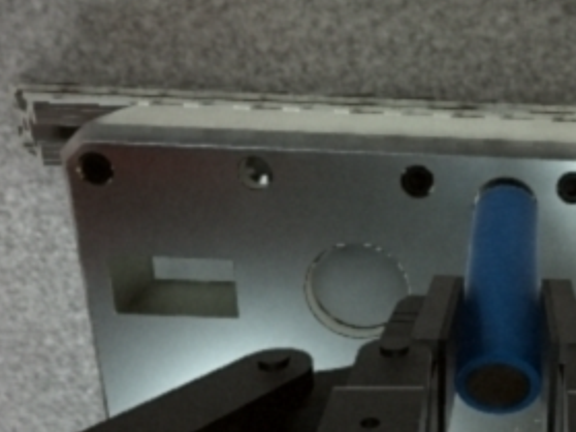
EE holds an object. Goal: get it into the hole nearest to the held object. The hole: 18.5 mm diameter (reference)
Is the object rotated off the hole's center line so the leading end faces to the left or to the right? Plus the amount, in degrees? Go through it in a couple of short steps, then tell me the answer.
Leading end at (506, 211)
50 mm back along its center line: (500, 338)
If it were straight, that would be at (504, 290)
The difference has a component of 3.4 px to the left
At about 4.61 px/mm, that's 3.4 / 4.61 = 0.7 mm
Its back end leans asin(0.7 / 50) = 1° that way, so its leading end points to the right
=> 1 deg right
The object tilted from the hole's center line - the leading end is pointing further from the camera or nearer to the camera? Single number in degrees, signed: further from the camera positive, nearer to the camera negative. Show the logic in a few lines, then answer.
Leading end at (506, 211)
50 mm back along its center line: (500, 338)
If it were straight, that would be at (504, 290)
The difference has a component of 52.5 px further from the camera
At about 4.13 px/mm, that's 52.5 / 4.13 = 12.7 mm
Its back end leans asin(12.7 / 50) = 15° that way, so its leading end points nearer to the camera
=> -15
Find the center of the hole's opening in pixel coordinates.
(505, 208)
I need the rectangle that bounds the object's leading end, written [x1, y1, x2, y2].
[474, 184, 538, 237]
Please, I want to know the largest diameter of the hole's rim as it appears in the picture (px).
63
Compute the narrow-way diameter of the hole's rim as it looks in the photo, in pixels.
59
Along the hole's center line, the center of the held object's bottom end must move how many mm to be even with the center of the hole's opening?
8.5 mm
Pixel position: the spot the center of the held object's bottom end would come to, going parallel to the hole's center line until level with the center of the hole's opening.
(506, 201)
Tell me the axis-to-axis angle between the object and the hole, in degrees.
15
